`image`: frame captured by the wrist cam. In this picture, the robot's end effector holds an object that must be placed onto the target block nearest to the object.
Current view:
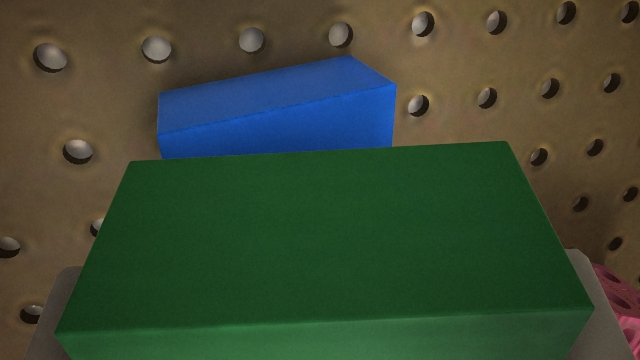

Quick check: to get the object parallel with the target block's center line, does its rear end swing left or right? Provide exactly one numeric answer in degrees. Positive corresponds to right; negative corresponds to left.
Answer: 18.6
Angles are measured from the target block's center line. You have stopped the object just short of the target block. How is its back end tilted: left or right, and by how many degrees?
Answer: Left, 18.6°
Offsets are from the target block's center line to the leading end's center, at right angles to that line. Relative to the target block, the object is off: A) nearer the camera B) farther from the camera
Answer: A
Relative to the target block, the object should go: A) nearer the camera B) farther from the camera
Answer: B
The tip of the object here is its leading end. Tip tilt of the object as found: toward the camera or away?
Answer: As found, the tip is tilted 9.3° toward the camera.
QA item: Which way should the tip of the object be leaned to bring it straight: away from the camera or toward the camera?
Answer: The tip should be leaned 9.3° away from the camera.
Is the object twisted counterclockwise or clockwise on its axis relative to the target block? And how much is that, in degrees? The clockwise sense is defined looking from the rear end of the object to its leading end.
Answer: counterclockwise, 0.2°
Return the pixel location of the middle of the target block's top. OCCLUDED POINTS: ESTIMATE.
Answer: [293, 221]
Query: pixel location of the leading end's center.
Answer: [320, 266]
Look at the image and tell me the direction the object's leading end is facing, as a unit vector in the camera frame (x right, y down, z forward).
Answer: [-0.02, -0.66, 0.75]
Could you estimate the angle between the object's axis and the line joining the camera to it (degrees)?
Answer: 51.8°
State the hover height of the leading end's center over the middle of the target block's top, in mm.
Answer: 25 mm
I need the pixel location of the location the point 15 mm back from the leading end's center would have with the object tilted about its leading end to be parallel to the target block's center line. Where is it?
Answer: [345, 317]
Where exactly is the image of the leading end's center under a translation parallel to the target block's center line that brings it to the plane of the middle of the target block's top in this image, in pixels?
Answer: [292, 205]
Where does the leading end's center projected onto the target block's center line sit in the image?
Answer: [322, 284]
